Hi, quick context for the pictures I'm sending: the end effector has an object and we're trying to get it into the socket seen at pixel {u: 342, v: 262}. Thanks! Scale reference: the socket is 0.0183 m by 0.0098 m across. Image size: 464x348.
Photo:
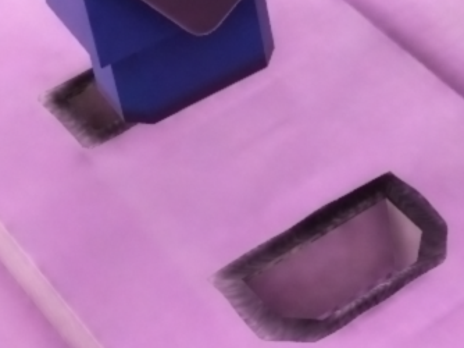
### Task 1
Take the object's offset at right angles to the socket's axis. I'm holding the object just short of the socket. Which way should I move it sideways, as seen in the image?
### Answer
Right.

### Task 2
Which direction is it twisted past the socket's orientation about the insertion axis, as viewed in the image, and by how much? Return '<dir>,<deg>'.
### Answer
clockwise,4

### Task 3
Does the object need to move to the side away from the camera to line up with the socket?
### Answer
No

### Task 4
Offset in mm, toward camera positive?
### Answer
-5.4 mm

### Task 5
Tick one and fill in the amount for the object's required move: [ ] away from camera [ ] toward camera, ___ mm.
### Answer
Toward camera, 5.4 mm
